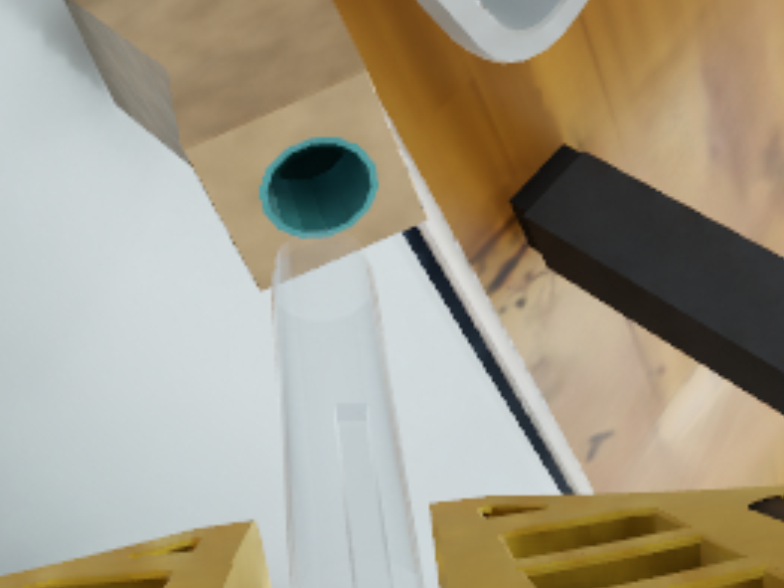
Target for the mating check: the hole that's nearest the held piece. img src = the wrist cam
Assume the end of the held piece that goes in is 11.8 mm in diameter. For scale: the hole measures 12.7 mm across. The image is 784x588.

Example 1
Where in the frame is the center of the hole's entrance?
[319, 189]
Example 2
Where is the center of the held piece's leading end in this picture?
[321, 266]
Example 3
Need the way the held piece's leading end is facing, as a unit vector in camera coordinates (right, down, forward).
[-0.08, -0.48, 0.87]
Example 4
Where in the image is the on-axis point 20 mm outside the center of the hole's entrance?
[356, 291]
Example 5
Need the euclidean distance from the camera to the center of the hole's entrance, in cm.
14.1 cm
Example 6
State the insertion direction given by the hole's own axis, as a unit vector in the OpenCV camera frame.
[-0.20, -0.44, 0.87]
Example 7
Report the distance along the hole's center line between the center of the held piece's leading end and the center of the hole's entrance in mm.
9.7 mm
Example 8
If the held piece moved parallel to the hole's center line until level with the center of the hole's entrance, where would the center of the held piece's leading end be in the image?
[305, 218]
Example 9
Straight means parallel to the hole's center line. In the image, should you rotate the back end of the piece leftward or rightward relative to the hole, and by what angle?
Rightward, 8°
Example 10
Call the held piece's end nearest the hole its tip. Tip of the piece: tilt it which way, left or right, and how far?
8° to the left
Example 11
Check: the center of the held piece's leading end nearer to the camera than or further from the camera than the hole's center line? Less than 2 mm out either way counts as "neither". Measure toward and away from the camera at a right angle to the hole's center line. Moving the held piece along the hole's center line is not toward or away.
further
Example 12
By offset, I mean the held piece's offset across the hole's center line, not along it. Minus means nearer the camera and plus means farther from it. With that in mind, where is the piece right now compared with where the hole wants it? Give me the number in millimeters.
+3.4 mm
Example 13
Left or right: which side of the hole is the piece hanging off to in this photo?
left
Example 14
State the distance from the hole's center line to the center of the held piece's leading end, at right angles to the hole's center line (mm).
4.3 mm
